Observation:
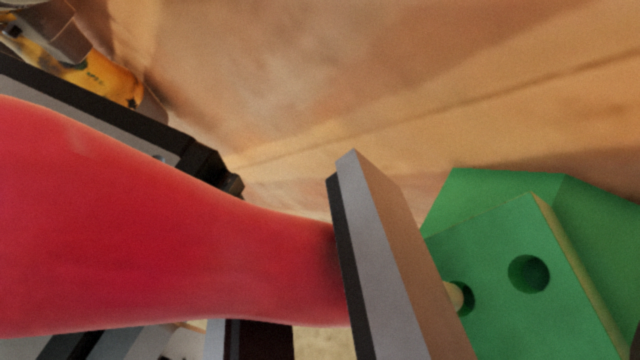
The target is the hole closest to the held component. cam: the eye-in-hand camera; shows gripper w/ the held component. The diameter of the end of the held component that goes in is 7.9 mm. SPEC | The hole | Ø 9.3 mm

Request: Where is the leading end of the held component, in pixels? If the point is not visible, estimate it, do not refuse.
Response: (449, 298)

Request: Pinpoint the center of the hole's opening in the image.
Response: (456, 298)

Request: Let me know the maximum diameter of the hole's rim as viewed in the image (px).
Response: 38 px

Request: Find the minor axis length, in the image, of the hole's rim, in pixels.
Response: 33 px

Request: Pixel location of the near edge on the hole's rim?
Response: (474, 296)

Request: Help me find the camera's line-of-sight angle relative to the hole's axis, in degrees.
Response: 19.1°

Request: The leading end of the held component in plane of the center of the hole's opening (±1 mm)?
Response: yes

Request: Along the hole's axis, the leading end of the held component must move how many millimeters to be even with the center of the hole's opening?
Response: 0.7 mm

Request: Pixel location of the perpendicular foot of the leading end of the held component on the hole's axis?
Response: (456, 299)

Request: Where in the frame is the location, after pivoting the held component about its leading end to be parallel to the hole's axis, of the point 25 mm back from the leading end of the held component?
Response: (409, 304)

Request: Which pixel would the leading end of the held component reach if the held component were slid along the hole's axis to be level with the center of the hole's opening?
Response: (450, 297)

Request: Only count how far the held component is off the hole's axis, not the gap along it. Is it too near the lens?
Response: No

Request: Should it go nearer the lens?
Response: Yes

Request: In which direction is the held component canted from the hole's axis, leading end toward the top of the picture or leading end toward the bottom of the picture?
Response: down

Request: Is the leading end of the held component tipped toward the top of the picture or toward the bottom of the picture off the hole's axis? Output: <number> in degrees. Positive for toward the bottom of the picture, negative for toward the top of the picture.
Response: 7.5

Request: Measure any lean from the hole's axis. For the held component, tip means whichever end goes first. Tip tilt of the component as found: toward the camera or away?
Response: As found, the tip is tilted 2.1° toward the camera.

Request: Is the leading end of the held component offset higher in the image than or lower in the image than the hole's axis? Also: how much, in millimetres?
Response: higher, 0.5 mm
